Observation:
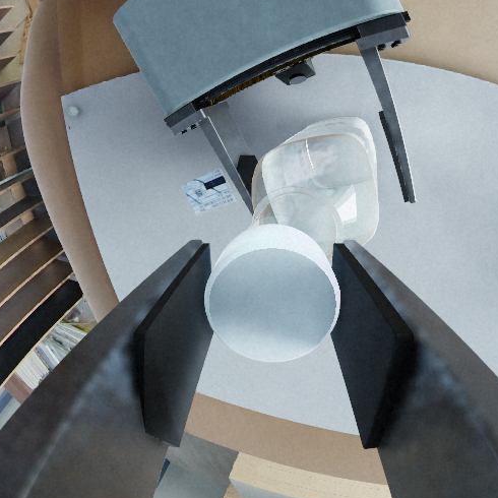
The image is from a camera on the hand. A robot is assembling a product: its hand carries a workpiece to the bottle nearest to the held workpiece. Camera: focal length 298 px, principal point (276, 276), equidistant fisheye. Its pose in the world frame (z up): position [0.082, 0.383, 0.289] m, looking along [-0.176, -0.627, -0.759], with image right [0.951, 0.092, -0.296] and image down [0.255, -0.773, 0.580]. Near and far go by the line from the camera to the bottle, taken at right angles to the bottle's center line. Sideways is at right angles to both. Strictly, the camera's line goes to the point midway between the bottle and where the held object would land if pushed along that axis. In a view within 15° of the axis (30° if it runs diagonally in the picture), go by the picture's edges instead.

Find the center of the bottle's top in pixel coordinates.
(283, 256)

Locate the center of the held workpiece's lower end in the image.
(272, 279)

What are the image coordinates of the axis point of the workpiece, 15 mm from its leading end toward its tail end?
(272, 300)

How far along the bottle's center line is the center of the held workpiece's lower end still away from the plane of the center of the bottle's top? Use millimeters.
14 mm

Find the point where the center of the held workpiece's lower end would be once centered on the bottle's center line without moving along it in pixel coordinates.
(271, 279)

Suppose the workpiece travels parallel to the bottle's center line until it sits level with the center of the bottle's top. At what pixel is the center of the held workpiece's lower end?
(284, 257)

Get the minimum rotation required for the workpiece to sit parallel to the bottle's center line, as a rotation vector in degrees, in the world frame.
[17, -15, 0]

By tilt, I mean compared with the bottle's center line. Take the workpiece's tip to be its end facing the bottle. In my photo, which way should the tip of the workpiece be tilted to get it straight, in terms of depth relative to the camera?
Toward the camera

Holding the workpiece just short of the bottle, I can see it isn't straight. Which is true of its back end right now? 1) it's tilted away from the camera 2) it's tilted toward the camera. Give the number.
2

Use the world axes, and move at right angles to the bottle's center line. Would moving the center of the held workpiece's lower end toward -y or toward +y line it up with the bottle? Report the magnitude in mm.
0 mm

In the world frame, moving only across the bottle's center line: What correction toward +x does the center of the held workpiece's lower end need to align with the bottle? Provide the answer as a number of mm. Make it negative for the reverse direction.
0

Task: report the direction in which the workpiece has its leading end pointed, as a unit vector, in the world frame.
[-0.26, -0.29, -0.92]

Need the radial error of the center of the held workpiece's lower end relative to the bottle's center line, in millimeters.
0
